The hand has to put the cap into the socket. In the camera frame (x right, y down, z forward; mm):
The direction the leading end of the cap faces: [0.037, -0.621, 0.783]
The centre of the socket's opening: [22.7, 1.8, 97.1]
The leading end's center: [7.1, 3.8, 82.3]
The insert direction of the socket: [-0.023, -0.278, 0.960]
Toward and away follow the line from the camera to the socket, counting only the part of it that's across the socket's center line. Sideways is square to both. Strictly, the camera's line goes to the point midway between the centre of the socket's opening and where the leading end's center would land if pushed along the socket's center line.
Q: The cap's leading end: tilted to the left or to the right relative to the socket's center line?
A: right
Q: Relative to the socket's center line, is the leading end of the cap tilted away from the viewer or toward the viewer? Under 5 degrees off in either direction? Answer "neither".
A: toward
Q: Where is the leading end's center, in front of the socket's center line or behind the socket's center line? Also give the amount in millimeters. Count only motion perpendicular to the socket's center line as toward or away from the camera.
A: in front, 10.1 mm
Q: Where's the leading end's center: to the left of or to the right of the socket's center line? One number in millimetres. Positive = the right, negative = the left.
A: -12.4
